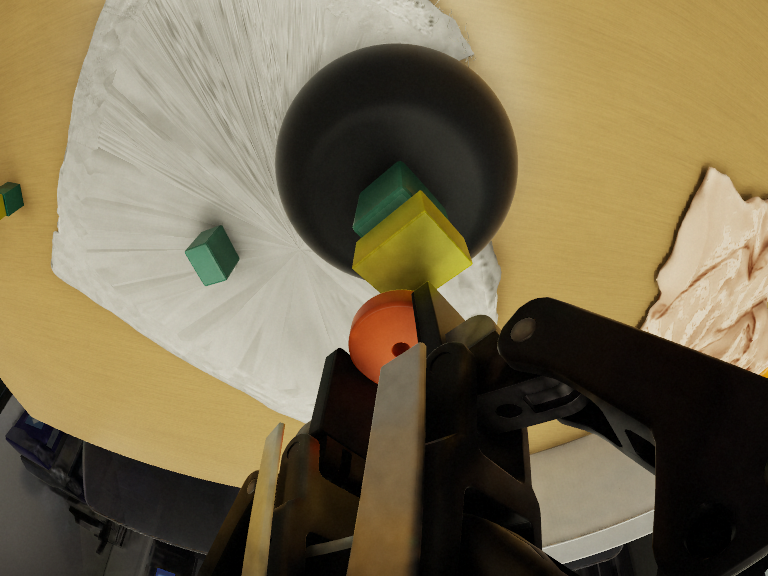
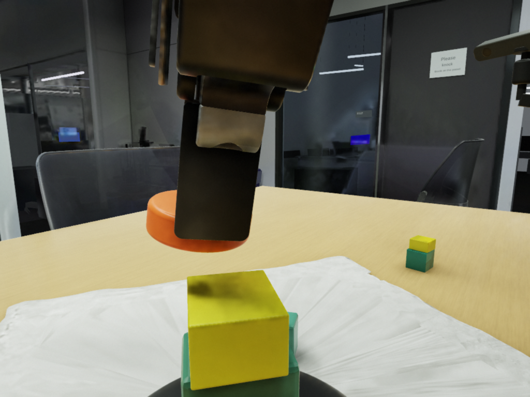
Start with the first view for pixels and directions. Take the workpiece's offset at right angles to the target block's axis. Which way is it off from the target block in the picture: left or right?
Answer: Left
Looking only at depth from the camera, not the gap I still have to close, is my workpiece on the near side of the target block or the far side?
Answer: It's on the far side.
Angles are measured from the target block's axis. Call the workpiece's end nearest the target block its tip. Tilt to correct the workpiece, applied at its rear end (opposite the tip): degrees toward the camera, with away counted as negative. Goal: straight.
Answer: -10°
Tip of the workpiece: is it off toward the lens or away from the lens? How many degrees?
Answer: Away from the lens, 10°
